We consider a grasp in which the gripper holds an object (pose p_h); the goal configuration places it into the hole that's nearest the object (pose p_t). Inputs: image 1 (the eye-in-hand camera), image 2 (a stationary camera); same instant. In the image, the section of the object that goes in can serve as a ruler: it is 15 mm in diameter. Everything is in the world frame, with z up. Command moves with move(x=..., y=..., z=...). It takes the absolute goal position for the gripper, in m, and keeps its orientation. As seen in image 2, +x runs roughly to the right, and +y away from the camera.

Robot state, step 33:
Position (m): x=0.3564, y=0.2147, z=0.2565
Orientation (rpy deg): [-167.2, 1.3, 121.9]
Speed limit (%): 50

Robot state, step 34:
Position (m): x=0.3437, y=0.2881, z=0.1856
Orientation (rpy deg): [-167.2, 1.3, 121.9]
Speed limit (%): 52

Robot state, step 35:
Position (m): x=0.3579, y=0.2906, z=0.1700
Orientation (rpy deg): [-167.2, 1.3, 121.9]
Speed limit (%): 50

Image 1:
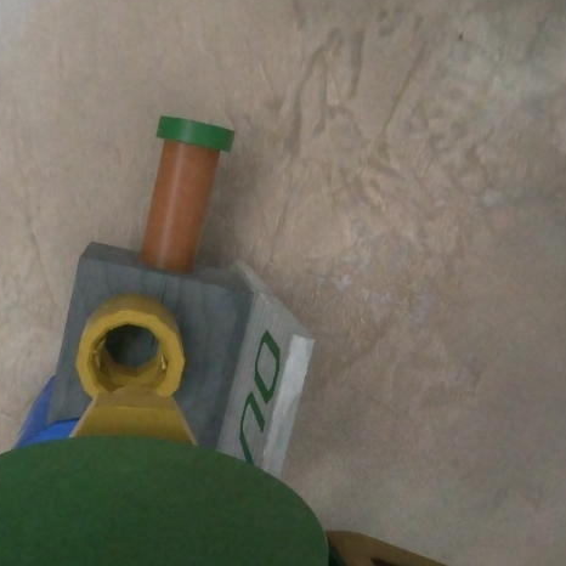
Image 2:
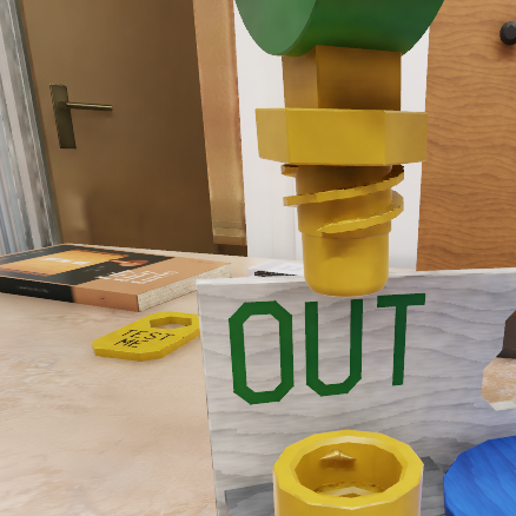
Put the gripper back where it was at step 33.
move(x=0.3564, y=0.2147, z=0.2565)
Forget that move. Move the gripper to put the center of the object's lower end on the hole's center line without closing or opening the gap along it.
move(x=0.3589, y=0.2885, z=0.1700)
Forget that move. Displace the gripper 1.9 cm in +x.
move(x=0.3769, y=0.2906, z=0.1700)
